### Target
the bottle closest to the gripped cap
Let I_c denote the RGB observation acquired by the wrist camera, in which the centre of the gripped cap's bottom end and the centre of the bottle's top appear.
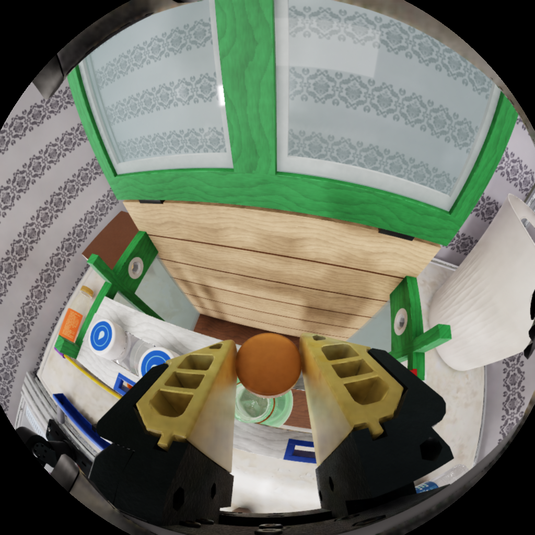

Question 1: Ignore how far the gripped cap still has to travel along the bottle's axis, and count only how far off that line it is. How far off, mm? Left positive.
-12.0 mm
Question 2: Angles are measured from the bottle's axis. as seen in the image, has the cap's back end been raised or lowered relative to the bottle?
it's been raised.
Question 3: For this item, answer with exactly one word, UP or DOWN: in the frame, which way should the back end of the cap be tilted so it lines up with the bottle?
DOWN
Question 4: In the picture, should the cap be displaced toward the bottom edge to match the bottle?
Yes
